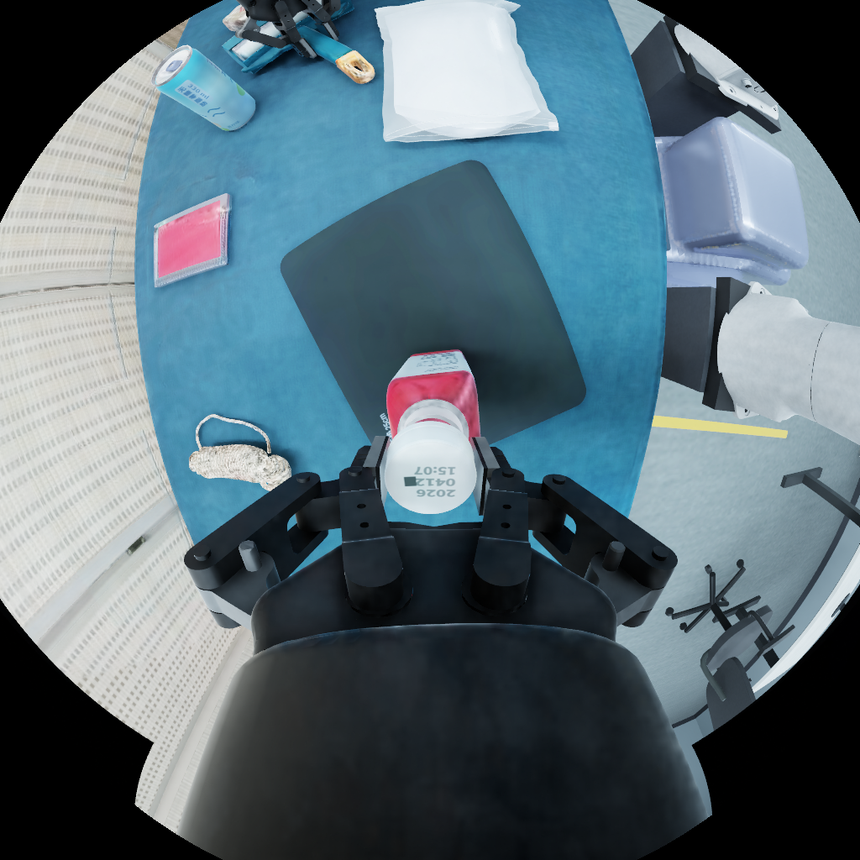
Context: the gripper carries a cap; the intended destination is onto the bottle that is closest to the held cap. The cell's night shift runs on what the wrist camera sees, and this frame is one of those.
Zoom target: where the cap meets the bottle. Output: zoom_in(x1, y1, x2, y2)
zoom_in(390, 390, 520, 520)
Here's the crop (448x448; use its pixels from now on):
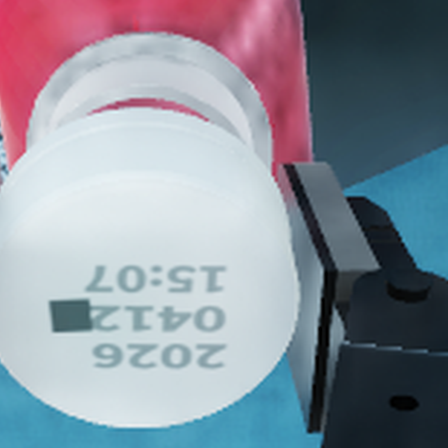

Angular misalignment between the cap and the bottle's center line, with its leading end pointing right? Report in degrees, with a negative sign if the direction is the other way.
-4.2
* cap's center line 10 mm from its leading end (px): [140, 283]
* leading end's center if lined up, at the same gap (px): [139, 242]
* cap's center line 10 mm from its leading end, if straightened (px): [135, 273]
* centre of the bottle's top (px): [145, 193]

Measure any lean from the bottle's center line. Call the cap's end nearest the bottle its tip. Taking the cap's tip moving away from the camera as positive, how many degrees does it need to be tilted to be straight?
7.9°
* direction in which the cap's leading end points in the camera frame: [-0.01, -0.48, 0.88]
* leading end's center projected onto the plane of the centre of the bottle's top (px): [144, 191]
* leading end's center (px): [139, 239]

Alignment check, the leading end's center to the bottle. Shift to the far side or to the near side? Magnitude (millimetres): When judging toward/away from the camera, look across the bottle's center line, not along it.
0.4 mm to the far side
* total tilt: 9.0°
